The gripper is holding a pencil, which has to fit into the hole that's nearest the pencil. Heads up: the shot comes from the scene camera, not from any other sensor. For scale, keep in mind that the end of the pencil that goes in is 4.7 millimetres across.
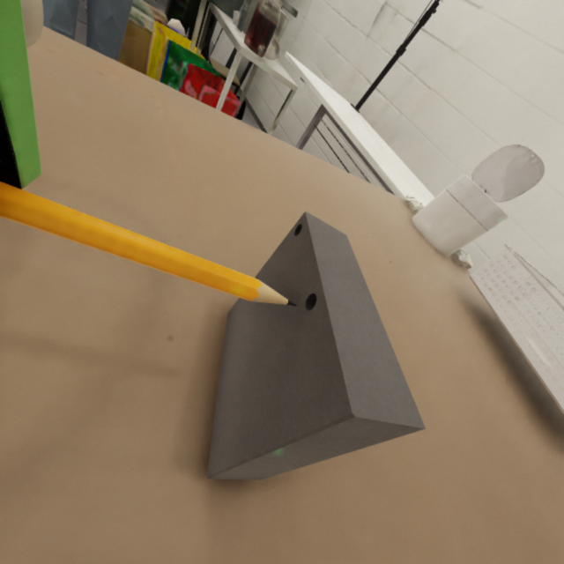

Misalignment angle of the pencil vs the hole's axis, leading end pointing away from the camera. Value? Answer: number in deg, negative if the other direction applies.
-1
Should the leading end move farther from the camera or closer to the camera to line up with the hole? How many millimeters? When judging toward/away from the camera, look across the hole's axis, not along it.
3.2 mm closer
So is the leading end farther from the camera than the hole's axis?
Yes
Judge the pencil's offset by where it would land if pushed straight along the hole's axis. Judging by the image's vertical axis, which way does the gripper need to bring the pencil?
Up
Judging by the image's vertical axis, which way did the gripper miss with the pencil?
Down
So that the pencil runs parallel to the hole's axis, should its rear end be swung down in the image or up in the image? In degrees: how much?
1° up
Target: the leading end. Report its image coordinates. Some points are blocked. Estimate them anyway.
(296, 305)
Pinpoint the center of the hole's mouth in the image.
(310, 301)
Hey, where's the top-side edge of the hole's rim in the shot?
(314, 293)
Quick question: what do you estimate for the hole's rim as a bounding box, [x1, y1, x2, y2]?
[305, 293, 316, 310]
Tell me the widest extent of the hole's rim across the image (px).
18
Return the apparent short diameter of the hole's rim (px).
10
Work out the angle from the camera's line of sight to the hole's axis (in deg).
58
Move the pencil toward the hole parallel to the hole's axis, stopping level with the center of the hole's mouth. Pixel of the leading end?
(303, 308)
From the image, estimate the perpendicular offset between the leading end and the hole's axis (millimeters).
4.2
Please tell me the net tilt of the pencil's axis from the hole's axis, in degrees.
1
